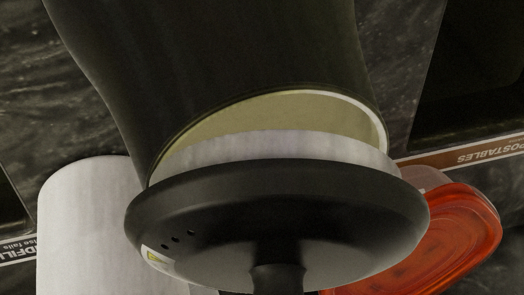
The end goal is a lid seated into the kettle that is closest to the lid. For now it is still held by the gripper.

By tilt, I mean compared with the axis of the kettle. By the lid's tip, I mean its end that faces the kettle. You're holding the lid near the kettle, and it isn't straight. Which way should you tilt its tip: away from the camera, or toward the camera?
away
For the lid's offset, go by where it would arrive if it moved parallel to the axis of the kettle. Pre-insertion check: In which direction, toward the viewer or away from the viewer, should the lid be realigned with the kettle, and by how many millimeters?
Away from the viewer, 19 mm
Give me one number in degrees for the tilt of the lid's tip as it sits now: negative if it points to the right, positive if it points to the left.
-15.6°
